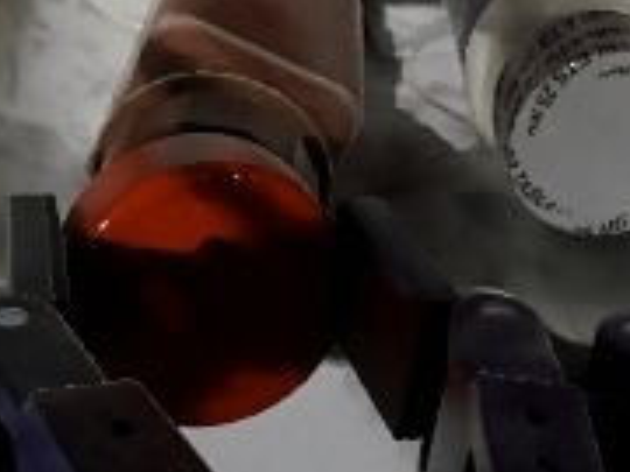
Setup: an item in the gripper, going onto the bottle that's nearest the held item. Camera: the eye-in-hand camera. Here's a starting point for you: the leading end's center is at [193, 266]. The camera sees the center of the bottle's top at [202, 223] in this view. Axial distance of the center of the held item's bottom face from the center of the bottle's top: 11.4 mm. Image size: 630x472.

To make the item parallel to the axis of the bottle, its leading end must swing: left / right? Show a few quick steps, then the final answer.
Leading end at [193, 266]
10 mm back along its center line: [204, 292]
If it were straight, that would be at [184, 306]
The difference has a component of 16.7 px right
At about 6.65 px/mm, that's 16.7 / 6.65 = 2.5 mm
Its rear end leans asin(2.5 / 10) = 14° that way, so its leading end points left
Final answer: Right

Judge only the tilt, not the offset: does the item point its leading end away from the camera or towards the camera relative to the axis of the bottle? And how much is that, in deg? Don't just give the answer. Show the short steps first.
Leading end at [193, 266]
10 mm back along its center line: [204, 292]
If it were straight, that would be at [184, 306]
The difference has a component of 14.8 px towards the camera
At about 5.16 px/mm, that's 14.8 / 5.16 = 2.9 mm
Its rear end leans asin(2.9 / 10) = 17° that way, so its leading end points away from the camera
Final answer: 17° away

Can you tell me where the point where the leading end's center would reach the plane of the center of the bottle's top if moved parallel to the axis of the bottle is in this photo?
[202, 225]
